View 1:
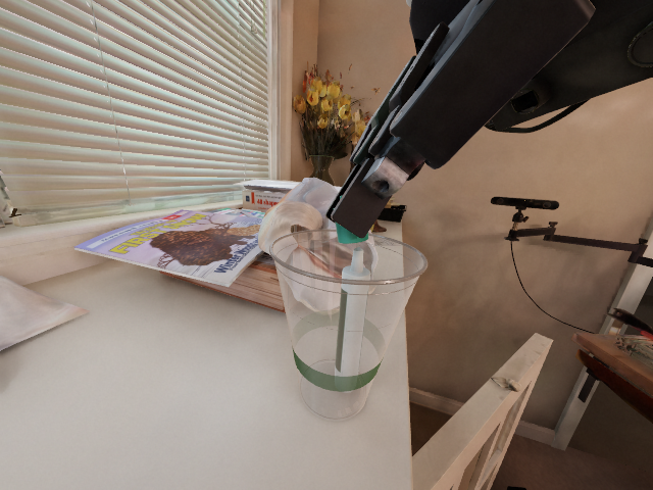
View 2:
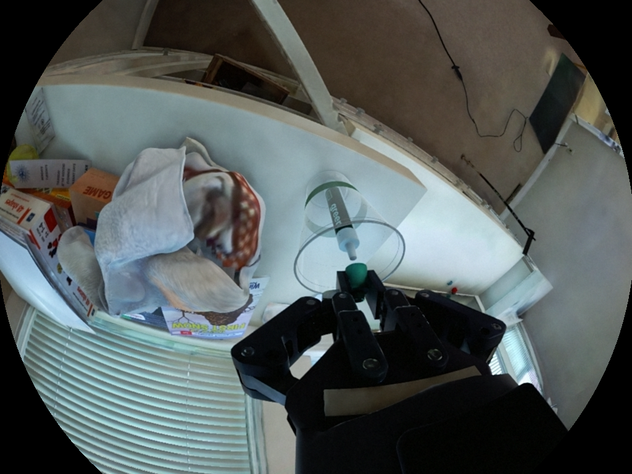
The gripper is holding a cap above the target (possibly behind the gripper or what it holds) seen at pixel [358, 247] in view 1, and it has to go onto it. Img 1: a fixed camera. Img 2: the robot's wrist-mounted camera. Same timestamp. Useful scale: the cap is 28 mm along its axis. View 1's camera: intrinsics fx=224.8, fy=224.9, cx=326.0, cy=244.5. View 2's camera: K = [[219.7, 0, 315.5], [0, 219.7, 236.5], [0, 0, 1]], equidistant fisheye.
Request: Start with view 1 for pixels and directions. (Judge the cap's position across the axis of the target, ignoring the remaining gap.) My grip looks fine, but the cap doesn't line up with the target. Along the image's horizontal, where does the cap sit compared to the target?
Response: To the left of it.
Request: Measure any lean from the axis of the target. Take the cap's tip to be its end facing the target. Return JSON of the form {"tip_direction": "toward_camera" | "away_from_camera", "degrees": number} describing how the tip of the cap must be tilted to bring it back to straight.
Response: {"tip_direction": "away_from_camera", "degrees": 5.9}
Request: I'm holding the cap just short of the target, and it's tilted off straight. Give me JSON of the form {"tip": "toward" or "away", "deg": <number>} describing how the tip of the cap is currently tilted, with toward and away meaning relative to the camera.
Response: {"tip": "toward", "deg": 5.9}
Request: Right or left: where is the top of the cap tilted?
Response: left
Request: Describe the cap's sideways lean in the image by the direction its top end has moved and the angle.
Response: Left, 12.1°
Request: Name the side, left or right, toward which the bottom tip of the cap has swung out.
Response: right
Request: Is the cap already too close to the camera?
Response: Yes
